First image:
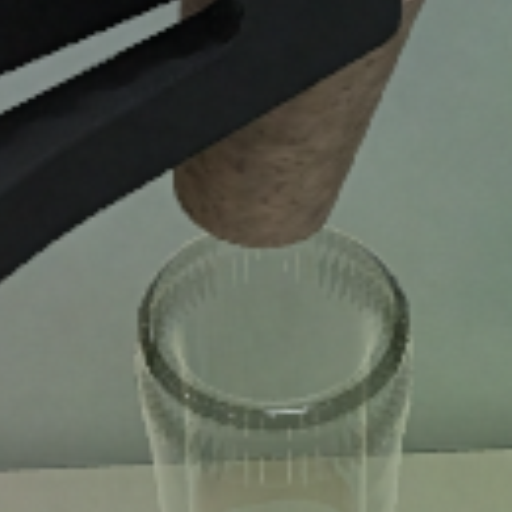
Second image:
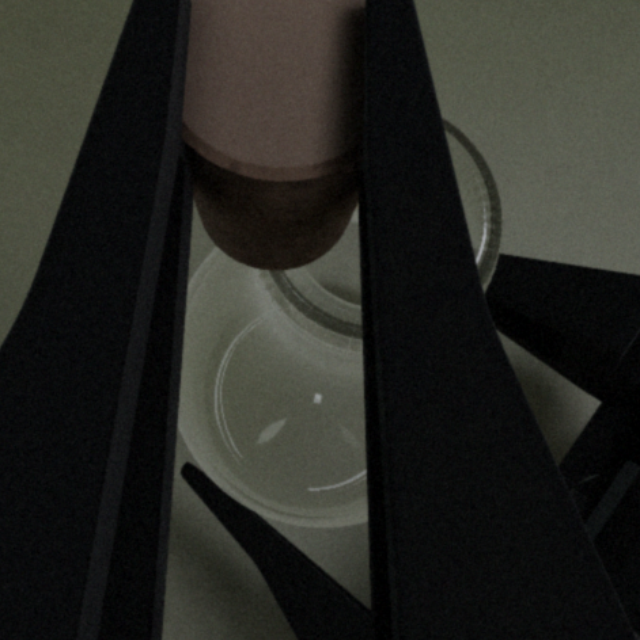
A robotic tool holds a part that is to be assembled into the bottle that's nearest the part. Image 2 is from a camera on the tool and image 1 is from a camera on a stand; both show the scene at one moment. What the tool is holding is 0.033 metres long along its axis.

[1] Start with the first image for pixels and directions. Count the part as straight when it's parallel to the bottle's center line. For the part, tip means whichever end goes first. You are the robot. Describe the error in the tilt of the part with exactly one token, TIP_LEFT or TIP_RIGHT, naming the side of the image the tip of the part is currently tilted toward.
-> TIP_LEFT

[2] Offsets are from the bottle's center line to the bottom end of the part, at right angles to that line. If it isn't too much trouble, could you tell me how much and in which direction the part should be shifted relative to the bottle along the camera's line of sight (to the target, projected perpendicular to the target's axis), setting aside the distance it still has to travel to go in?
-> 11.6 mm toward the camera

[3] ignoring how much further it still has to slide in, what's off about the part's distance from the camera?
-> it's too far

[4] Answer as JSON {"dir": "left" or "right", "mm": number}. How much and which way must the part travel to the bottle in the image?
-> {"dir": "right", "mm": 1.7}

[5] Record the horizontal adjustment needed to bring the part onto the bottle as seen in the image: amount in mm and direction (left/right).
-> 1.7 mm right

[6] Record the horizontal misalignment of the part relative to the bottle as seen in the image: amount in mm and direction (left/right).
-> 1.7 mm left
